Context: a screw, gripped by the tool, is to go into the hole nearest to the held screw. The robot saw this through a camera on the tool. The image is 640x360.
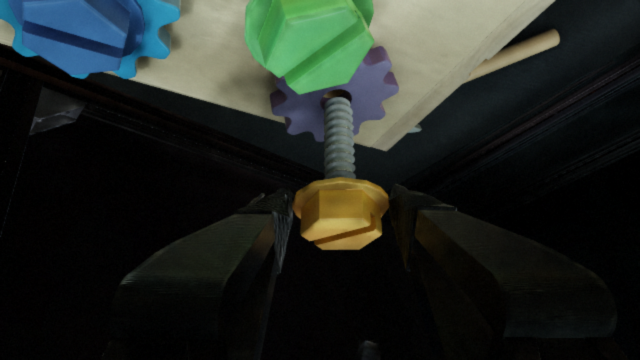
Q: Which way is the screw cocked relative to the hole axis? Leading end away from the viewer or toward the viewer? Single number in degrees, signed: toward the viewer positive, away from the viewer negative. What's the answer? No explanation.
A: -3

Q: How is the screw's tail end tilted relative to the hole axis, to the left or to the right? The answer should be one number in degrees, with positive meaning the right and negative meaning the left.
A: -10

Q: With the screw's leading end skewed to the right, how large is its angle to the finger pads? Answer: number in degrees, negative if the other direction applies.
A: 0
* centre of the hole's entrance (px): [336, 101]
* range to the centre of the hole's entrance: 16.9 cm
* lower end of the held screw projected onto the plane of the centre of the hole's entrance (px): [336, 102]
